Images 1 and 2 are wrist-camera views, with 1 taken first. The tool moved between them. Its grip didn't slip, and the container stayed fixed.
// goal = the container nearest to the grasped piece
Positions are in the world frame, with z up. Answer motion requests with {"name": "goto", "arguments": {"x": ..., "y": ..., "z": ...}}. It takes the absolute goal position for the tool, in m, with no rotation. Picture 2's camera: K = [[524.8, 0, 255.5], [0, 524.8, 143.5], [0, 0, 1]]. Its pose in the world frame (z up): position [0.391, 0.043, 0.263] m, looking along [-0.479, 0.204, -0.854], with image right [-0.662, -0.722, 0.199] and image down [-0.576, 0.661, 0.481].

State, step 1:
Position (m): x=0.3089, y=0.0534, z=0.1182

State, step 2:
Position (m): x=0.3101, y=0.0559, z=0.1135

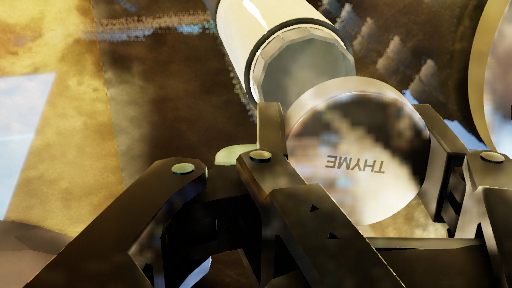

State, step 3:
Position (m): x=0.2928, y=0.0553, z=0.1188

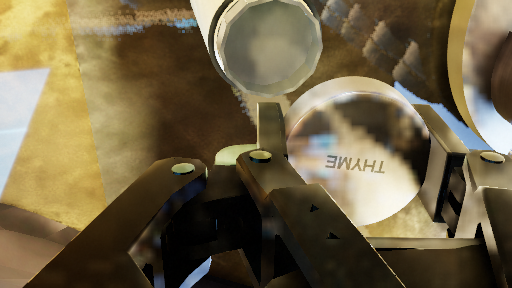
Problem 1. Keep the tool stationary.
{"name": "goto", "arguments": {"x": 0.2928, "y": 0.0553, "z": 0.1188}}
